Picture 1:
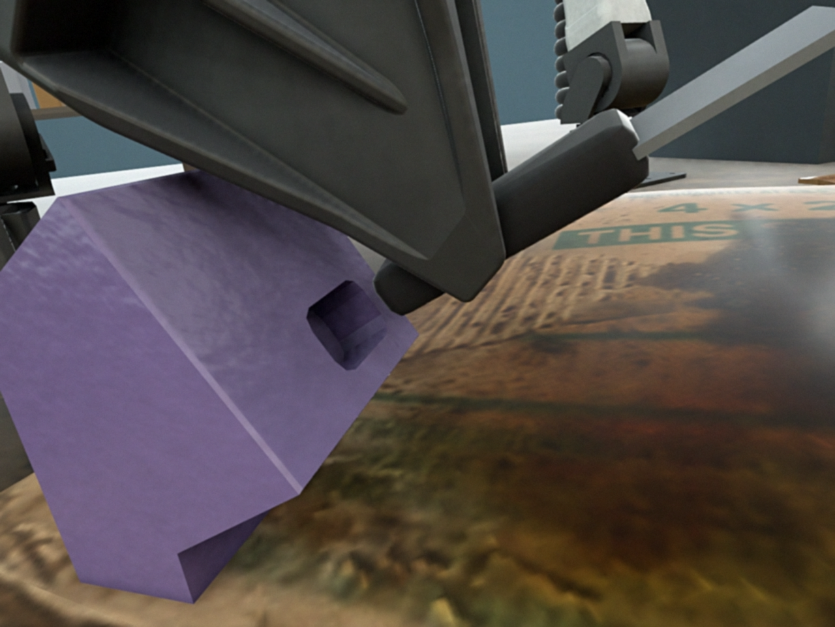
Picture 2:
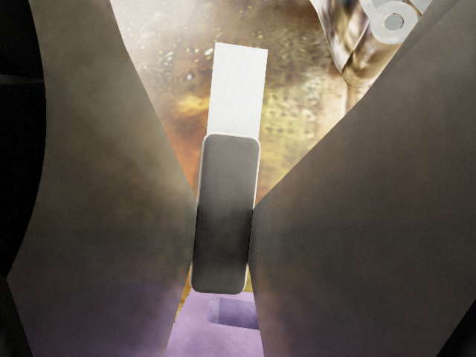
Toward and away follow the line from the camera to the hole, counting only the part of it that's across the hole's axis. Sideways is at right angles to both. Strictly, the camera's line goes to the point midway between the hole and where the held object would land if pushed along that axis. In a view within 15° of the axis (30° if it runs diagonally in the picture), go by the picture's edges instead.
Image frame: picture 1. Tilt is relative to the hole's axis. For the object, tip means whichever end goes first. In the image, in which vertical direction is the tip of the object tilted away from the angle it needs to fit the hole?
Up

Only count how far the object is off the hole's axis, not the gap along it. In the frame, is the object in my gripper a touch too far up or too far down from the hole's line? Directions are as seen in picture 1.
up

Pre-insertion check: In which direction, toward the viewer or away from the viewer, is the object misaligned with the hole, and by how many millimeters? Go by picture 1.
Away from the viewer, 9 mm

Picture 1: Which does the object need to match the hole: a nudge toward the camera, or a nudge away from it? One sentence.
It needs a nudge toward the camera.

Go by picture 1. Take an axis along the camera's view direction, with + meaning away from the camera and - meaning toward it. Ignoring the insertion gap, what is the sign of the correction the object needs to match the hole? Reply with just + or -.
-

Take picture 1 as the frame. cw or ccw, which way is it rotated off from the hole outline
ccw

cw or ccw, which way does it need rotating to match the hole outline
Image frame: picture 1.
cw

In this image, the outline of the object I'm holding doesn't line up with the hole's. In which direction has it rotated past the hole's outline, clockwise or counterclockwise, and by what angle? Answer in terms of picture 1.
Counterclockwise, 9.7°.
